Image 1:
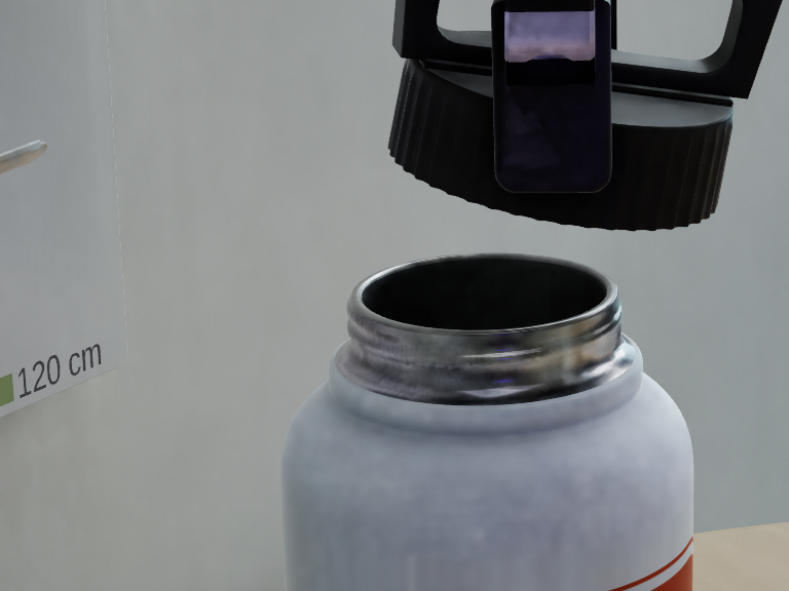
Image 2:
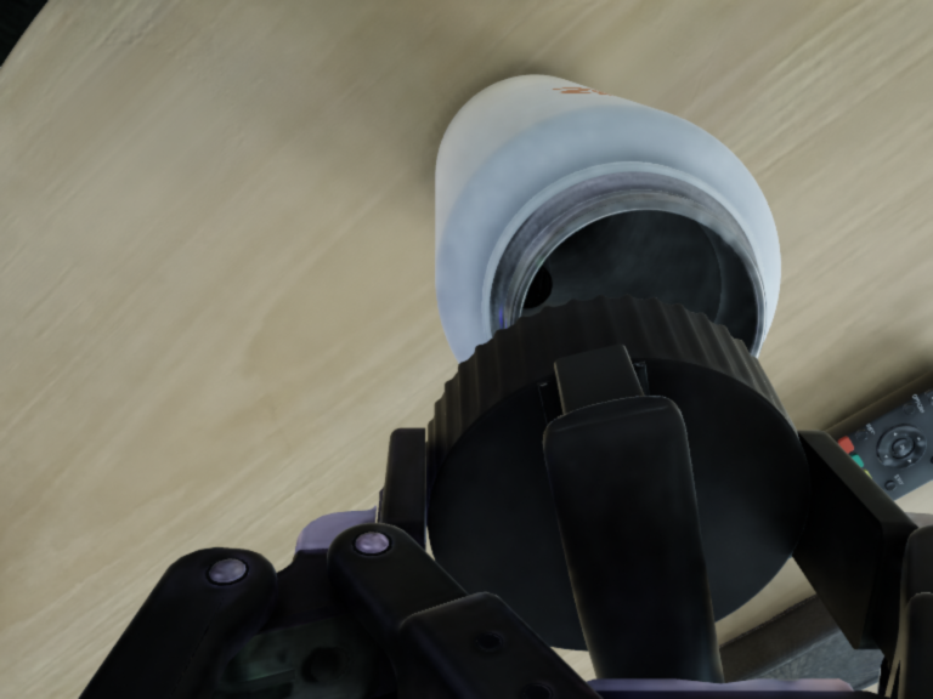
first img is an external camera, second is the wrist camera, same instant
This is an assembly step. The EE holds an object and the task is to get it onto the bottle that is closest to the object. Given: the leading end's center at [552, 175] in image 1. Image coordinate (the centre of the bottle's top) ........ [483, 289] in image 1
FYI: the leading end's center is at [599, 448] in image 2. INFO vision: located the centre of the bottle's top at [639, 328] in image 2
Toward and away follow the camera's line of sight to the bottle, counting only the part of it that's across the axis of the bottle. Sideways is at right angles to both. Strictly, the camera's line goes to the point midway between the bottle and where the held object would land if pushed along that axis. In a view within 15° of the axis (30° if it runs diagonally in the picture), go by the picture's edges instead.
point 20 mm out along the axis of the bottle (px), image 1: [481, 200]
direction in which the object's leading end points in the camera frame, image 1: [-0.17, 0.93, 0.32]
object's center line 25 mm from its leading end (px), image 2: [622, 537]
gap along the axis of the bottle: 28.8 mm
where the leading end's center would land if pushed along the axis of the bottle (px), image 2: [577, 392]
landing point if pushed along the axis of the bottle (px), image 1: [553, 308]
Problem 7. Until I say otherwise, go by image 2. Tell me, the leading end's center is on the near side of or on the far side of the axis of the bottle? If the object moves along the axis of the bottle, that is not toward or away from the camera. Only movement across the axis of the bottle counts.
far side
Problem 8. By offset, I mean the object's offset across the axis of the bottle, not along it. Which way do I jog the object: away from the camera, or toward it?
toward
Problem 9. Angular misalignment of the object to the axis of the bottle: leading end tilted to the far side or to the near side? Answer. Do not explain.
near side
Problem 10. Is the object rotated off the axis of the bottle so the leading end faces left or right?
right
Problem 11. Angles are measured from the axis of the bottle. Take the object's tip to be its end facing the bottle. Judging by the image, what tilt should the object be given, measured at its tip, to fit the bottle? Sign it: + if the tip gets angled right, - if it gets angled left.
-6°
